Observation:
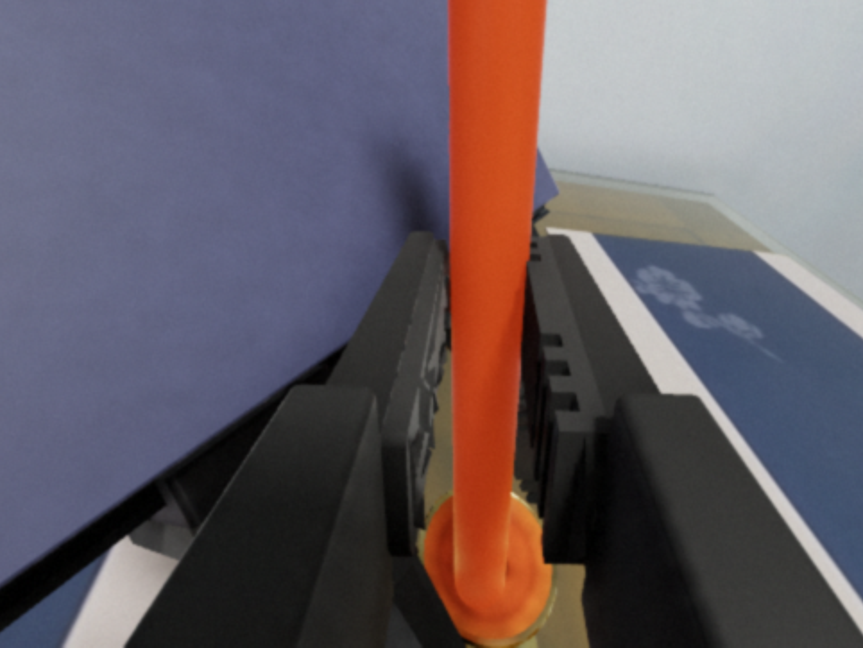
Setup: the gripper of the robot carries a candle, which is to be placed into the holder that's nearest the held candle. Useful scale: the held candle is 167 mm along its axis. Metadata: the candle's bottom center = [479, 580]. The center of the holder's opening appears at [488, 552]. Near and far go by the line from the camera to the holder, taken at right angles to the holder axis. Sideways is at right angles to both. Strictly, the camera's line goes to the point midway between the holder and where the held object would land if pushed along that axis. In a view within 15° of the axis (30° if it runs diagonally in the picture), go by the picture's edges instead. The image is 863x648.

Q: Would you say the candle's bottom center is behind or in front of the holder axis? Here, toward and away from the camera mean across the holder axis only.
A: In front

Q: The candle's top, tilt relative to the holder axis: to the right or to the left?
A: Left

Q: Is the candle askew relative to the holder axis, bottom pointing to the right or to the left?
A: Right

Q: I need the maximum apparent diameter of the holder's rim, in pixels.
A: 148 px

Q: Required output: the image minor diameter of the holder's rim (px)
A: 120 px

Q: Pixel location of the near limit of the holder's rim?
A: [458, 621]

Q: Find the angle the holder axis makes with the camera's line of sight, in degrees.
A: 28°

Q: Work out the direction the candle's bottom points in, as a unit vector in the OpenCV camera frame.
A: [-0.01, 0.90, 0.44]

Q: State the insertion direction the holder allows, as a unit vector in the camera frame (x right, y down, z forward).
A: [-0.21, 0.87, 0.45]

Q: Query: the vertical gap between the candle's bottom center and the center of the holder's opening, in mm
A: 1 mm

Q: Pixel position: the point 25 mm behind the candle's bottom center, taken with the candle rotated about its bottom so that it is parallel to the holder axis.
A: [505, 520]

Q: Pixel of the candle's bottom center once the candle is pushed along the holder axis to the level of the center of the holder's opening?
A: [478, 582]
